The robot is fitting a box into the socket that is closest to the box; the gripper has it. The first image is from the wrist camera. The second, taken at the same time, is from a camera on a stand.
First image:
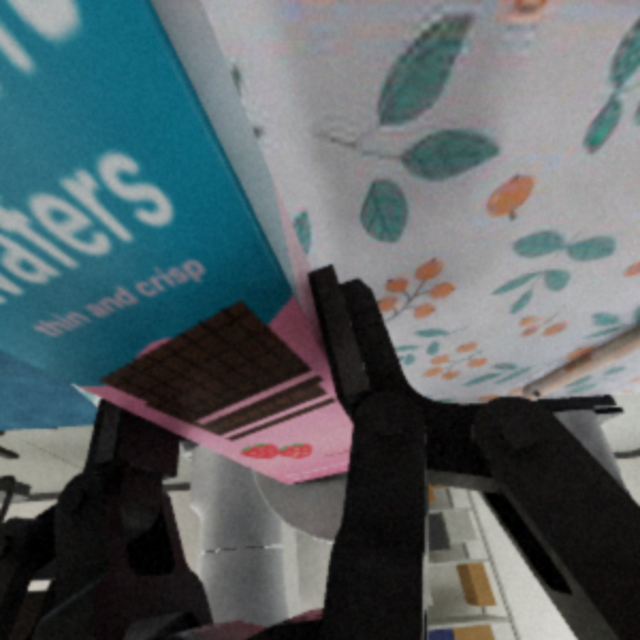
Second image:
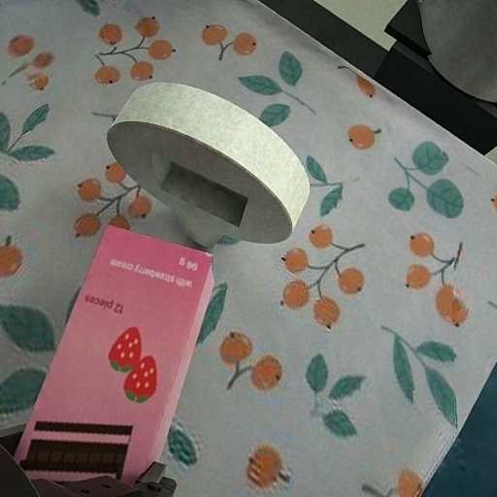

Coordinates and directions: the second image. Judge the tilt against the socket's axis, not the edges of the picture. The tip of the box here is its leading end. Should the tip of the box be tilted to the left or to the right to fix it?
The tip should be tilted to the right.
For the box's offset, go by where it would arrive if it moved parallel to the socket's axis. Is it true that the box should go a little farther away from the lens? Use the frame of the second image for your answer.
Yes
